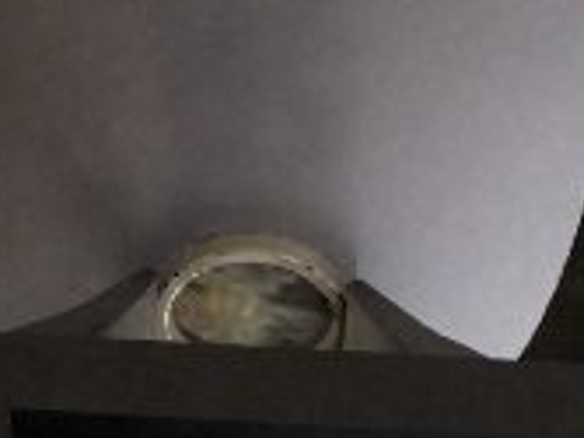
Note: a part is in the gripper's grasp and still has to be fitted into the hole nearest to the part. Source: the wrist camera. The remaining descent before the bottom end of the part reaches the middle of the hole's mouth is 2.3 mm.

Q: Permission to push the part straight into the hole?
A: No. Swing the part's back end 3.9 deg away from the camera, pivoting on its leading end. Shift the part 1.8 mm away from the camera. Then push it straight in.
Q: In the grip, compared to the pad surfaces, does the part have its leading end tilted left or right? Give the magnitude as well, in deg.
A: Can't tell exactly from this view: probably between 9.0 deg left and 29.0 deg right. A closer look or another angle would help.
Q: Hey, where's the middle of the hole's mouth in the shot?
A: [250, 300]
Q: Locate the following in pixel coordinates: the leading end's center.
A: [252, 306]
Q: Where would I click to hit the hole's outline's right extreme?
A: [347, 307]
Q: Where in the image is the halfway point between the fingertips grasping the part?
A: [248, 299]
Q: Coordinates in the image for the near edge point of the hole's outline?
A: [254, 231]
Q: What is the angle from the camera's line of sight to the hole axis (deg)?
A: 55.1 deg
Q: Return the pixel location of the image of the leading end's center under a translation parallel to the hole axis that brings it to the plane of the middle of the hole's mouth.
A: [252, 292]
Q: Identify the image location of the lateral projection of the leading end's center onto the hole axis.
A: [249, 314]
